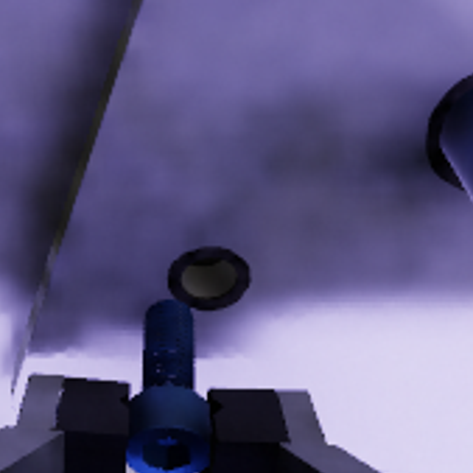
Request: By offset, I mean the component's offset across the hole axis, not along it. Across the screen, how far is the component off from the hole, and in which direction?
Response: 7.0 mm to the left
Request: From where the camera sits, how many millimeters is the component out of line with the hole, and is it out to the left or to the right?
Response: 7.0 mm, to the left
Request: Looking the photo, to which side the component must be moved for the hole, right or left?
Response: Right
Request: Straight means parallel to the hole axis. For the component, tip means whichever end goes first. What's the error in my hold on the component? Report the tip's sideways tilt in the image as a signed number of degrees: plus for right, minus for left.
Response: 4°
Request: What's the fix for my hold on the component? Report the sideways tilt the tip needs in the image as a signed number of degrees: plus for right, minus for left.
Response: -4°
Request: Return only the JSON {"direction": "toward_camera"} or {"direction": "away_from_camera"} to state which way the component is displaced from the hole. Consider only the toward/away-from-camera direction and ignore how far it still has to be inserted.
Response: {"direction": "away_from_camera"}
